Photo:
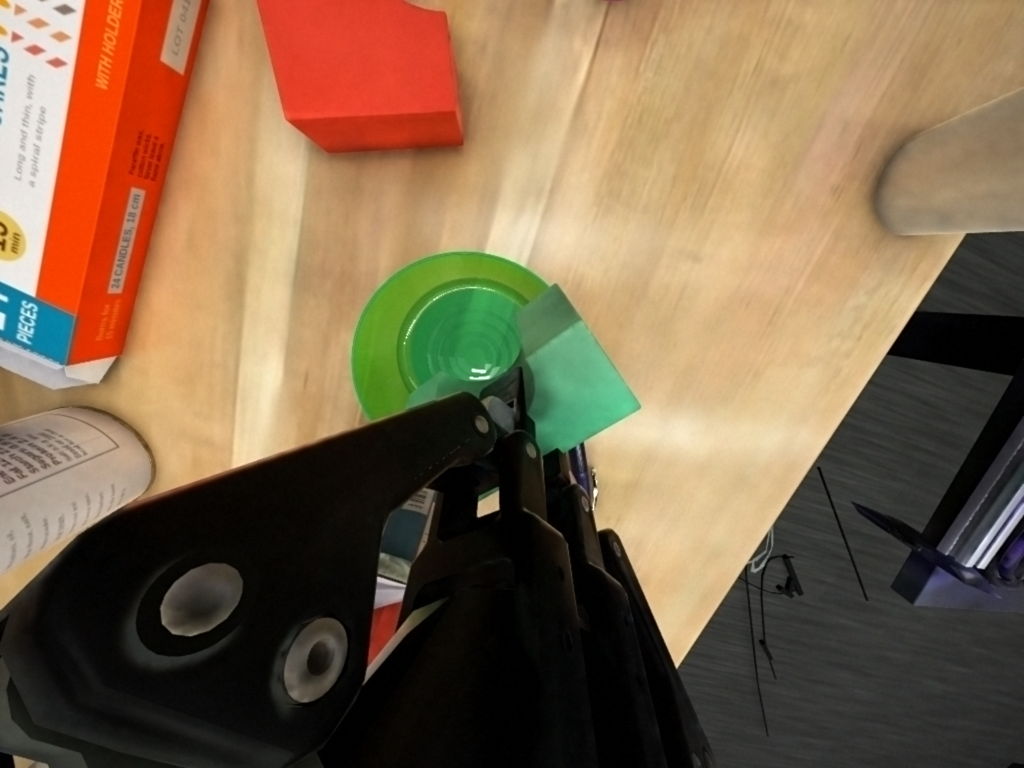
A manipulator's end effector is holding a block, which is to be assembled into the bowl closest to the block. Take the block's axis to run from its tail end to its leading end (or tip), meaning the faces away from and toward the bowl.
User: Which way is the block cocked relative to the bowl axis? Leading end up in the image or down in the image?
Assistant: Up

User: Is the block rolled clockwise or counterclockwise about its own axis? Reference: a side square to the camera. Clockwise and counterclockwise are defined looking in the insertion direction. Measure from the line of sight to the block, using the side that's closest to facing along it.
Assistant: Counterclockwise

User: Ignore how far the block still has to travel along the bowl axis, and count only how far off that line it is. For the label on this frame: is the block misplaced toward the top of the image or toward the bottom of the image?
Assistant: Top

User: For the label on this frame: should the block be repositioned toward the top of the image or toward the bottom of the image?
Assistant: Bottom

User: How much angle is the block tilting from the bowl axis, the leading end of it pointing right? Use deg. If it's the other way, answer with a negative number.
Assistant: -1

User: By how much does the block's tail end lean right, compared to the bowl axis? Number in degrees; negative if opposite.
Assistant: 1

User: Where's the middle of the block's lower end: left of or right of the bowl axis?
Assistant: Right

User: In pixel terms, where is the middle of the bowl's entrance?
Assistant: (469, 375)

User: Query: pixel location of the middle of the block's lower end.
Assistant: (506, 374)

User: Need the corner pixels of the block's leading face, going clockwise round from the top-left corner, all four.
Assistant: (409, 393), (555, 281), (605, 354), (469, 443)

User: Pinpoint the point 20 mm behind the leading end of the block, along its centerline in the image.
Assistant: (509, 402)

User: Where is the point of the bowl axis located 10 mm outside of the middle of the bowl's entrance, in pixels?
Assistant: (468, 381)

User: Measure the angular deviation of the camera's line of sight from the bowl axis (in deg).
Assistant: 16°

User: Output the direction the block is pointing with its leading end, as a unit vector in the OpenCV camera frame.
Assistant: [-0.07, -0.54, 0.84]

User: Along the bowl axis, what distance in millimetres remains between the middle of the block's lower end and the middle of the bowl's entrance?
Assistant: 32 mm

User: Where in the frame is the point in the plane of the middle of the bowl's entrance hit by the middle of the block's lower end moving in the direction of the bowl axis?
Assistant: (504, 357)

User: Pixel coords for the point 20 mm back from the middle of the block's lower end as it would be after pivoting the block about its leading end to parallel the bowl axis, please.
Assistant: (507, 389)
